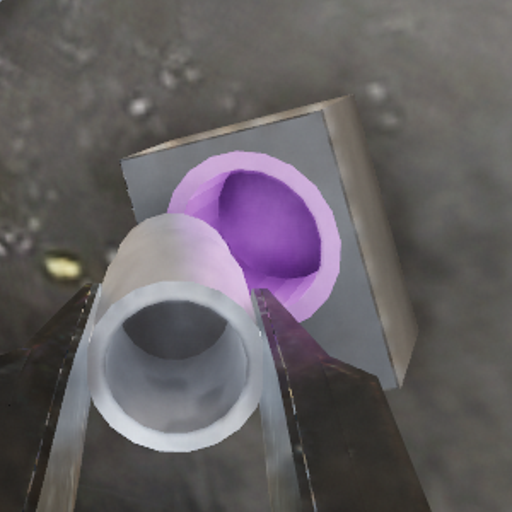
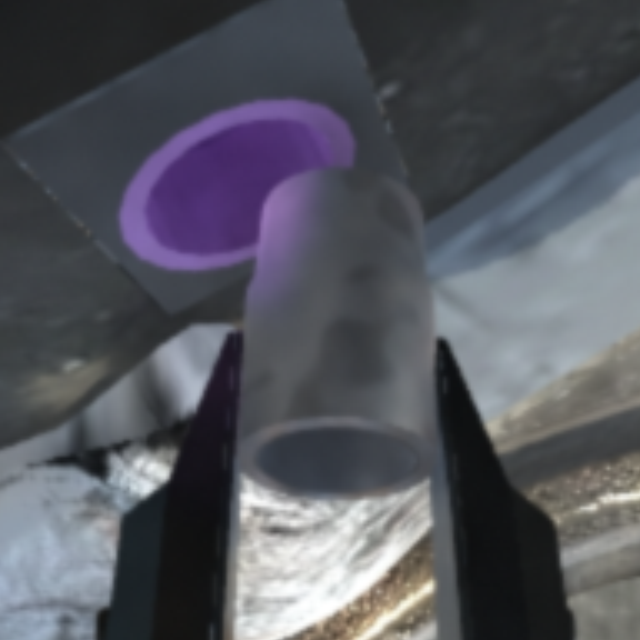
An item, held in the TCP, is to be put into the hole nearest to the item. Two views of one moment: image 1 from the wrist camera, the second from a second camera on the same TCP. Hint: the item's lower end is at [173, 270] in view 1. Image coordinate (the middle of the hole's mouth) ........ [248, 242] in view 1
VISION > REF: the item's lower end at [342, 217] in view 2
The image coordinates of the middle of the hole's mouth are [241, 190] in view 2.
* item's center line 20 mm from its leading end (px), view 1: [174, 311]
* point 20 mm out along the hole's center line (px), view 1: [212, 272]
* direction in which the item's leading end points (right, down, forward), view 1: [0.01, -0.14, 0.99]
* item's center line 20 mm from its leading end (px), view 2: [340, 331]
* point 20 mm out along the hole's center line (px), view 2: [292, 291]
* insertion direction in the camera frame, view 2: [-0.44, -0.79, 0.43]
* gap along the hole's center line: 13.0 mm
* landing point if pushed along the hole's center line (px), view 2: [308, 154]
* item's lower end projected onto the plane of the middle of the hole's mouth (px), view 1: [198, 251]

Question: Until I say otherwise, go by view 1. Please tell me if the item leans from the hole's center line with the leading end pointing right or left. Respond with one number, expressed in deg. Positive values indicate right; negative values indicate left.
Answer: -25.4

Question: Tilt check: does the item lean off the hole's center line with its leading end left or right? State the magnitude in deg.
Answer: left, 25.4°

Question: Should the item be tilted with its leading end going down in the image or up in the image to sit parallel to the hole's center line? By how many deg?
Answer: down, 0.4°

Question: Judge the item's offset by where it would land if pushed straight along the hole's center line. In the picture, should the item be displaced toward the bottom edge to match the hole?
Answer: No

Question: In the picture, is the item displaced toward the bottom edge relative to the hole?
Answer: Yes

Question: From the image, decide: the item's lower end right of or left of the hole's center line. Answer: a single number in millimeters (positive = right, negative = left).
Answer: -11.2

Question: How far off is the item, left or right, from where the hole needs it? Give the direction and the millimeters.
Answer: 11.2 mm left

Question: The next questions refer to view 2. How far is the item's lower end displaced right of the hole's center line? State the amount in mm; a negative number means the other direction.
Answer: 11.8

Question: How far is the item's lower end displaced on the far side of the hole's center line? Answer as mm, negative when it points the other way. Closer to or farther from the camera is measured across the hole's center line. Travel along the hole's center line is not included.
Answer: -0.5
